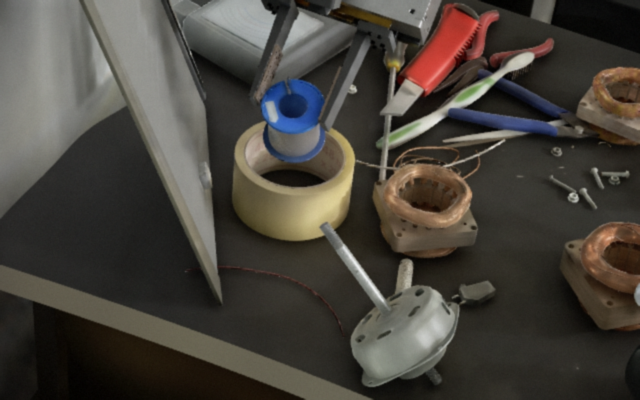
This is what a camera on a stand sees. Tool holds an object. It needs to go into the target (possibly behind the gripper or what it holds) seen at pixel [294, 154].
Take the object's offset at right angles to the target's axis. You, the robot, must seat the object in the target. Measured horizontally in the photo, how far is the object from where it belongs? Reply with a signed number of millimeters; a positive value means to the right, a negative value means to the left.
-2.1 mm
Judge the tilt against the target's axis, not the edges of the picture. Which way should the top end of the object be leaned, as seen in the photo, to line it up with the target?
Right
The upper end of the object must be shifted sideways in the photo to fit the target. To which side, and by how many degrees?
Right, 4°
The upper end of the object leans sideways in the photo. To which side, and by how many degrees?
Left, 4°
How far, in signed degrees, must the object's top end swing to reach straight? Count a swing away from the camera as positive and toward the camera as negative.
+19°
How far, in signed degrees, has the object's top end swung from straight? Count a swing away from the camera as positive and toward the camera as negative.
-19°
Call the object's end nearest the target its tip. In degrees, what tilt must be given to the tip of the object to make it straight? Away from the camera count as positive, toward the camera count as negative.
-19°
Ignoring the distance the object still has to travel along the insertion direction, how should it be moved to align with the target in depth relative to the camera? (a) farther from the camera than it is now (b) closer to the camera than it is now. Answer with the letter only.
a
